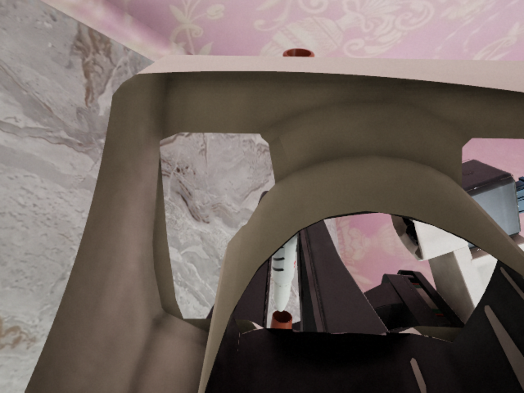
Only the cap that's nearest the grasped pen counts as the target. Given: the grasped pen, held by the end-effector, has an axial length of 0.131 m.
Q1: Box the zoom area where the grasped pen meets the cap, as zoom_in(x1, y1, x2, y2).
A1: zoom_in(230, 240, 340, 350)
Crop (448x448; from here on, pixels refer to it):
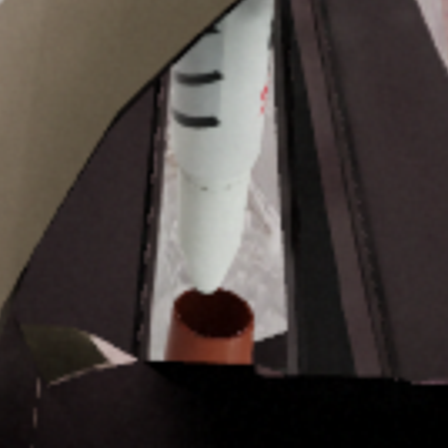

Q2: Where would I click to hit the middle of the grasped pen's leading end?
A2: [205, 289]

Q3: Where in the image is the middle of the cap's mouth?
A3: [213, 312]

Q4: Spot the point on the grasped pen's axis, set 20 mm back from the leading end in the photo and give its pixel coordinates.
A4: [211, 201]

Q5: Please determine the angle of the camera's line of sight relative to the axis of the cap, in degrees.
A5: 52

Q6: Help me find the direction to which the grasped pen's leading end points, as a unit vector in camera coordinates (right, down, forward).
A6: [0.00, 0.74, 0.67]

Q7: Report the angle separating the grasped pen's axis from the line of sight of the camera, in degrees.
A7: 30

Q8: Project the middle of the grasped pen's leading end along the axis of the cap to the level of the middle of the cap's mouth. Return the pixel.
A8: [201, 321]

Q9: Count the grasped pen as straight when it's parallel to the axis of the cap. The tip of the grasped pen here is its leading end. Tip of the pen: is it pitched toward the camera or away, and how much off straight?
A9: Away, 23°

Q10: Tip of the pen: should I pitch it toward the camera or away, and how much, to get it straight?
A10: Toward, 23°

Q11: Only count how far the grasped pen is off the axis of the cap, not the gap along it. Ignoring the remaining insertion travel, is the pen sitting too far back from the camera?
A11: No.
